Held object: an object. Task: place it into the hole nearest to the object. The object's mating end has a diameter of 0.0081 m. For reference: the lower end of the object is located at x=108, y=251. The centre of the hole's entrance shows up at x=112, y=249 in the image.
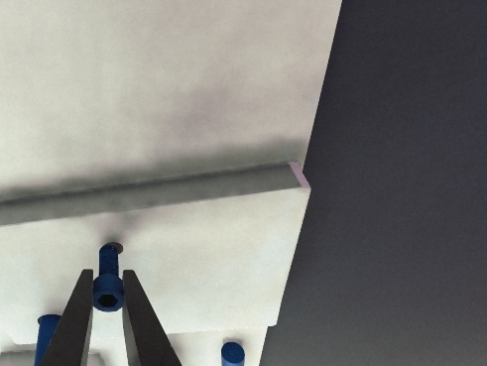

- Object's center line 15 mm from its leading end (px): x=108, y=275
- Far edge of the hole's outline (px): x=112, y=255
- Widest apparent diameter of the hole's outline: 21 px
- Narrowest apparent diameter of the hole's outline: 13 px
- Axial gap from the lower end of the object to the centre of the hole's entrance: 1.5 mm
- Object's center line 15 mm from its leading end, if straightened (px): x=108, y=280
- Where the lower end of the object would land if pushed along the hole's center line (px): x=108, y=248
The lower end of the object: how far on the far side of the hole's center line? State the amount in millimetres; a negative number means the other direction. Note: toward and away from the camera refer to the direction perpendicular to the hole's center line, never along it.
-0.4
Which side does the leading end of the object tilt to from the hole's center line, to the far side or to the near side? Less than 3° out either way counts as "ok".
Far side
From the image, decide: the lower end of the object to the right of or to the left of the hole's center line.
Left
